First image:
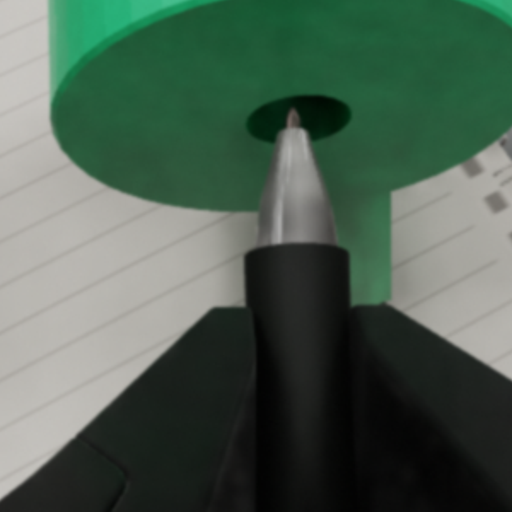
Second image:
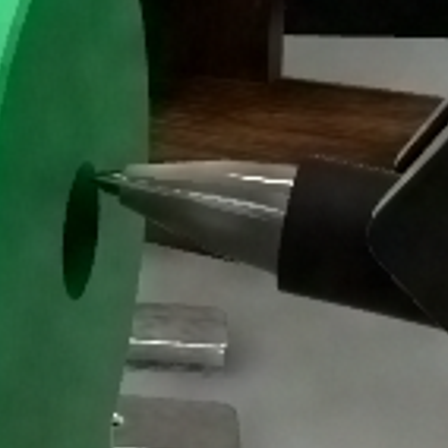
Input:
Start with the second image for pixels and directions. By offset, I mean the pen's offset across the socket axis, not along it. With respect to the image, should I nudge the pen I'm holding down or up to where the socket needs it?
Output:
down
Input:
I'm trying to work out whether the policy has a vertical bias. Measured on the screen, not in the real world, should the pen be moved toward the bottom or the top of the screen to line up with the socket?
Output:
Bottom
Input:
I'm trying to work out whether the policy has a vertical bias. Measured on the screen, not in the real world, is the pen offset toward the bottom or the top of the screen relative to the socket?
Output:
Top
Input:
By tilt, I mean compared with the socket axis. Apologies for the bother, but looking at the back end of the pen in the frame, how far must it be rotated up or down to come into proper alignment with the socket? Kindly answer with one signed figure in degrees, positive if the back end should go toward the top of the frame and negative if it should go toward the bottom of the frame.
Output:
+6.4°
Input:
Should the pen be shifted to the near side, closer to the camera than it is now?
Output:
No
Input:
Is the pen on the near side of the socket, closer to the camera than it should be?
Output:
Yes
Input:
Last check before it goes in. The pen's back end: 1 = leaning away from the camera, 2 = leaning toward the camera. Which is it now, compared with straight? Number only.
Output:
2
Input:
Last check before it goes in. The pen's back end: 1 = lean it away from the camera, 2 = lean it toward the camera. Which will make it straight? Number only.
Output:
1
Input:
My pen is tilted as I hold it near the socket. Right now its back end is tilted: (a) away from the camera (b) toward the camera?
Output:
b
